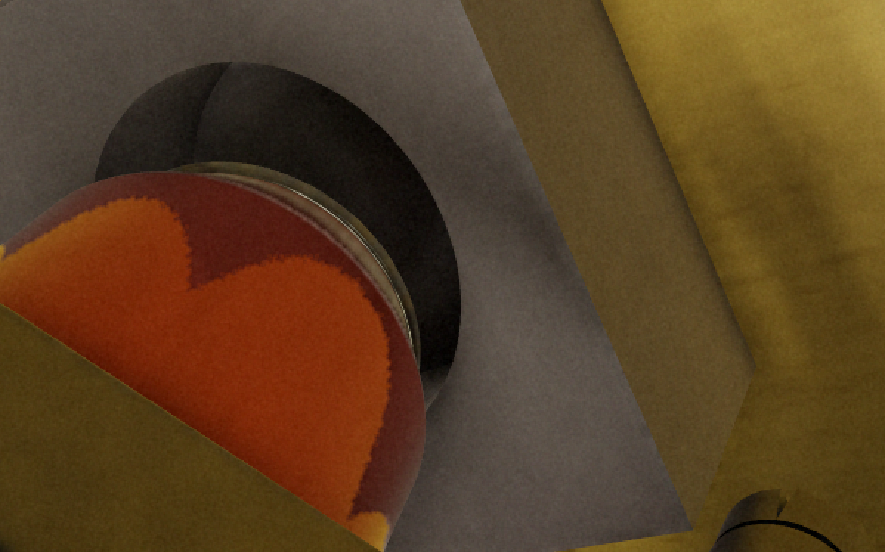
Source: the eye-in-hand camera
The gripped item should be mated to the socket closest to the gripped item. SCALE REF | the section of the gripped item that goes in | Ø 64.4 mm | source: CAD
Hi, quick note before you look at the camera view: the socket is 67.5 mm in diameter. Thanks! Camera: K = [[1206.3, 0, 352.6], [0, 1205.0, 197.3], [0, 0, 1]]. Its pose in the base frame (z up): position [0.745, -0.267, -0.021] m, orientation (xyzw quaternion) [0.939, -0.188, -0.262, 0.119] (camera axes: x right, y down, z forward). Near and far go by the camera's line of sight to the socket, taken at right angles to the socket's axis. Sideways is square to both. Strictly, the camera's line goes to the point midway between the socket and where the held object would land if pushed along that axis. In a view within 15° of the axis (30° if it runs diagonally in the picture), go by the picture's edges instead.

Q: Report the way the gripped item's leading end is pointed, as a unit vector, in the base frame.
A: [-0.08, 0.13, -0.99]
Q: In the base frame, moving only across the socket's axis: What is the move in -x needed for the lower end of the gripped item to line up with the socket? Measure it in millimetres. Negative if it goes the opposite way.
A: 1.7
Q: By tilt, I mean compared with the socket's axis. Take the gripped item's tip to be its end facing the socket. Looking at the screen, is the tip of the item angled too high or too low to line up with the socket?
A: Too high
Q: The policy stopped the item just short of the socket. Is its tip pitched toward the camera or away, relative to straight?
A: Its tip is pitched away from the camera.
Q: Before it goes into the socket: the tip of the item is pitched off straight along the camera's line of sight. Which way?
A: Away from the lens
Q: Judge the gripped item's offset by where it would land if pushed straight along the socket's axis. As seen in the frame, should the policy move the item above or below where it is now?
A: Above
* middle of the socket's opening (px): (262, 270)
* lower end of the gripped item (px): (252, 322)
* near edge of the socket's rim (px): (408, 157)
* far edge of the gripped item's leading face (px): (148, 400)
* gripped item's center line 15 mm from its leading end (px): (209, 375)
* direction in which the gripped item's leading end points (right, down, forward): [0.32, -0.41, 0.85]
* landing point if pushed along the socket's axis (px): (284, 296)
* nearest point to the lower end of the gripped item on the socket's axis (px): (228, 295)
